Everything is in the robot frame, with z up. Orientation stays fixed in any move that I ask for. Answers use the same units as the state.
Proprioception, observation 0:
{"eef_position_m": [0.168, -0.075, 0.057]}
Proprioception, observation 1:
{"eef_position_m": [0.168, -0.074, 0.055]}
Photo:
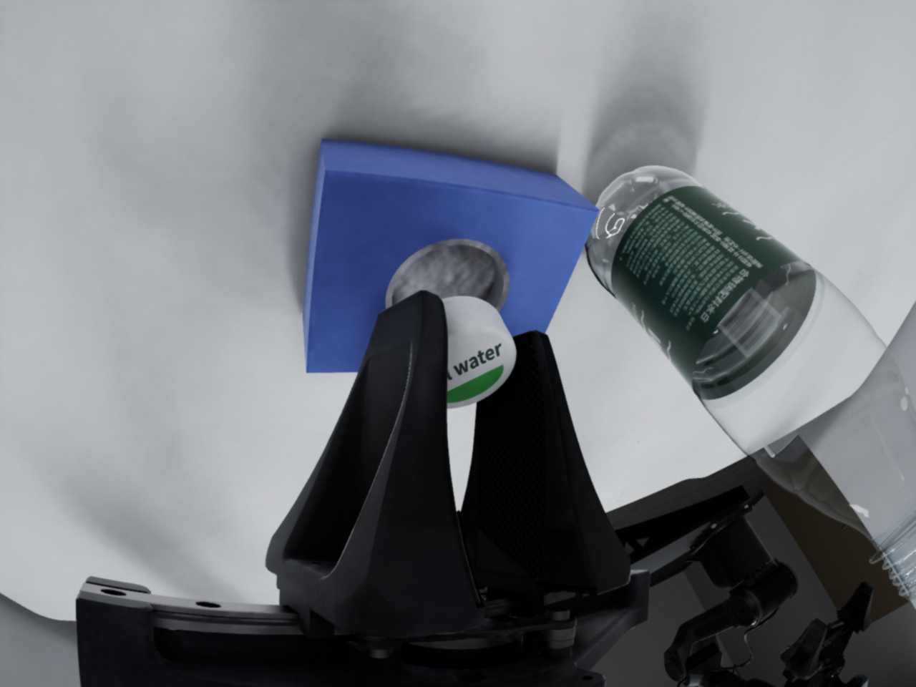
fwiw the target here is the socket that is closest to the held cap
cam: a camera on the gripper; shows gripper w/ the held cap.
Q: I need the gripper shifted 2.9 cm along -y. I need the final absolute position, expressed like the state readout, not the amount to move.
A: [0.168, -0.103, 0.055]

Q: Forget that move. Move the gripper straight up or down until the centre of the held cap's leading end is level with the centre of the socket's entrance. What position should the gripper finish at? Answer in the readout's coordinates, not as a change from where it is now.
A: [0.168, -0.074, 0.034]
